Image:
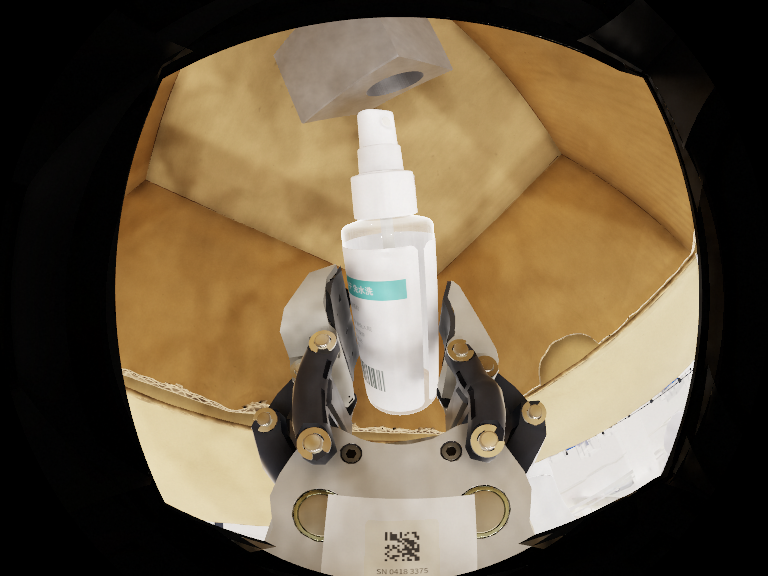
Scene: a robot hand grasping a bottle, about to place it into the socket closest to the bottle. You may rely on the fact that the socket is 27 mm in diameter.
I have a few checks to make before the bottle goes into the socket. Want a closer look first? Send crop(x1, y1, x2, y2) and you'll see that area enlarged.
crop(220, 20, 560, 360)
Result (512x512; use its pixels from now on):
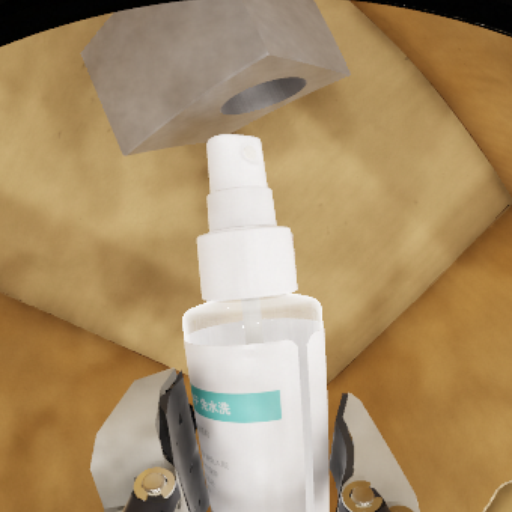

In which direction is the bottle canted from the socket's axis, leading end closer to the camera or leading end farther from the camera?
farther

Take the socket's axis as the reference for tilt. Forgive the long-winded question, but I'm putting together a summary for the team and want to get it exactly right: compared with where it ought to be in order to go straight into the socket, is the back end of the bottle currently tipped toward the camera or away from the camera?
Toward

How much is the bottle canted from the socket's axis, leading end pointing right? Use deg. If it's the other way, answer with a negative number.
15

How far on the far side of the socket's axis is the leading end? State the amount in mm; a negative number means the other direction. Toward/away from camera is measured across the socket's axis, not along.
-9.4

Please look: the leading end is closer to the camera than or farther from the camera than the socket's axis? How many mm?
9.4 mm closer
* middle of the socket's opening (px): (263, 96)
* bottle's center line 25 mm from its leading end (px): (242, 224)
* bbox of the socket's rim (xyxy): [220, 77, 306, 115]
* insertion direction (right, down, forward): [-0.36, -0.84, -0.40]
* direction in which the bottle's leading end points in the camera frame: [-0.10, -0.93, -0.34]

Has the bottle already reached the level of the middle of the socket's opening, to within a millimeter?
no
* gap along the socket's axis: 11.7 mm
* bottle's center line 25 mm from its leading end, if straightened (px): (265, 219)
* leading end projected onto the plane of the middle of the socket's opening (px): (217, 104)
